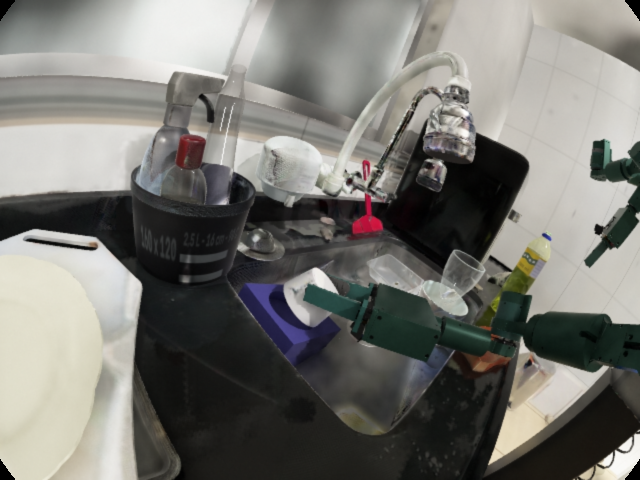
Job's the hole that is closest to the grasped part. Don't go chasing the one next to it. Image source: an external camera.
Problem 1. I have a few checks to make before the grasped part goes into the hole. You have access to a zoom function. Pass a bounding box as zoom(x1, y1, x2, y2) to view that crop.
zoom(250, 250, 350, 350)
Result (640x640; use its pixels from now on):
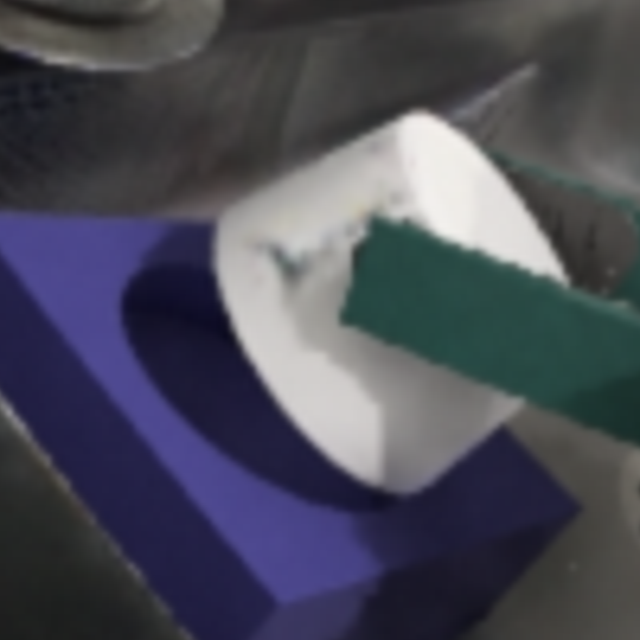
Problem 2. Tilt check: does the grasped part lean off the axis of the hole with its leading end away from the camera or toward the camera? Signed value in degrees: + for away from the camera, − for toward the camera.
+1
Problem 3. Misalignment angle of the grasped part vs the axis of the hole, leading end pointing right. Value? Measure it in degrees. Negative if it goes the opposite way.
-16
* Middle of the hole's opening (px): (271, 383)
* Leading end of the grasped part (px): (329, 345)
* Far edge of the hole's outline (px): (316, 328)
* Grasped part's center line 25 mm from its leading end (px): (410, 291)
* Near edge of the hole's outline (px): (216, 449)
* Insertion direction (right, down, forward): [-0.59, 0.79, 0.19]
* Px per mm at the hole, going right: 4.2
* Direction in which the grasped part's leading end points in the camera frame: [-0.78, 0.58, 0.22]
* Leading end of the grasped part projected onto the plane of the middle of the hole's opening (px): (291, 392)
